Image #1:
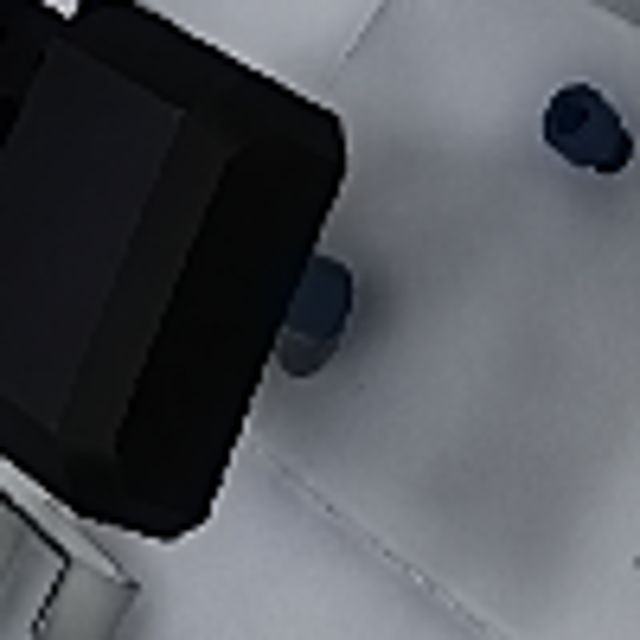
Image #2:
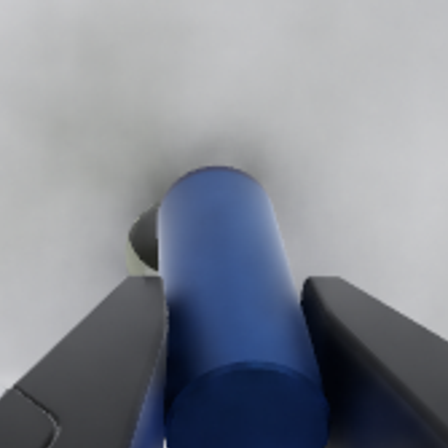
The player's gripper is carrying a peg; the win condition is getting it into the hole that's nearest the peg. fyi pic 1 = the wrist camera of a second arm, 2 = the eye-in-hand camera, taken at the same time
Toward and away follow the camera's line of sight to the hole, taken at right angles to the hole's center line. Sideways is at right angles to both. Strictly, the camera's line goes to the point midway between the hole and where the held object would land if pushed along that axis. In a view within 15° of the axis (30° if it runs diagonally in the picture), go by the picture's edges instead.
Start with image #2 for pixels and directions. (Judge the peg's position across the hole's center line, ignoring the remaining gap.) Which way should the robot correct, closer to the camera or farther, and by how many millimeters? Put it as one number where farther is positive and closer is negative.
+5.7 mm
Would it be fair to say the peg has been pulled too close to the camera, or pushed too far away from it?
pulled
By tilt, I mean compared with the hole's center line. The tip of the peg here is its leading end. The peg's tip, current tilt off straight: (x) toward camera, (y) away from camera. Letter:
x
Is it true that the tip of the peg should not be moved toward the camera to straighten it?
Yes
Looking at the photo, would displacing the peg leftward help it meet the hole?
Yes
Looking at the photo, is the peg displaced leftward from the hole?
No
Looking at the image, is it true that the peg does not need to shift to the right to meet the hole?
Yes
